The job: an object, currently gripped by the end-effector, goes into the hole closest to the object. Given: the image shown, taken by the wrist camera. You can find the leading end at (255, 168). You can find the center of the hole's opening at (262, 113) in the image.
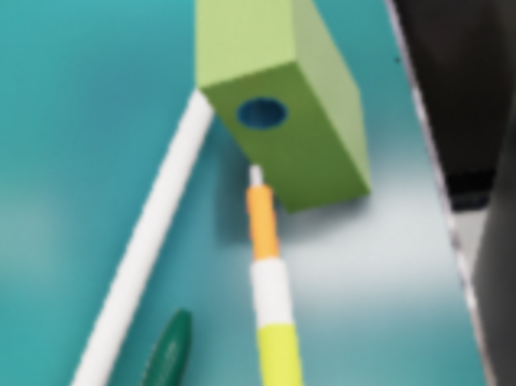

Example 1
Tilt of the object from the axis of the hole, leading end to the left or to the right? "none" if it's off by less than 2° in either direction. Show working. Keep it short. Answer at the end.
Leading end at (255, 168)
30 mm back along its center line: (270, 286)
If it were straight, that would be at (260, 286)
The difference has a component of 9.6 px to the right
At about 4.78 px/mm, that's 9.6 / 4.78 = 2.0 mm
Its tail end leans asin(2.0 / 30) = 4° that way, so its leading end points to the left
Answer: Left
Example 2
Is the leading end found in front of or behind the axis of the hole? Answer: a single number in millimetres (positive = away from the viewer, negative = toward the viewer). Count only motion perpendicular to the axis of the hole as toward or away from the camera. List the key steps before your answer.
Leading end at (255, 168), hole at (262, 113)
Gap along the axis ≈ 11.4 mm
Pushed straight in, it lands at (253, 127)
Its miss has a component of 13.5 px away from the viewer
Scale that way ≈ 2.64 px/mm
Offset = 13.5 / 2.64 = 5.1 mm
Answer: 5.1
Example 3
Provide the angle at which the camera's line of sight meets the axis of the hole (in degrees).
52°
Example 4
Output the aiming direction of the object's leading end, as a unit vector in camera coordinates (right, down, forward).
[-0.10, -0.87, 0.48]
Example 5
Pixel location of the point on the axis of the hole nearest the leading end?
(264, 154)
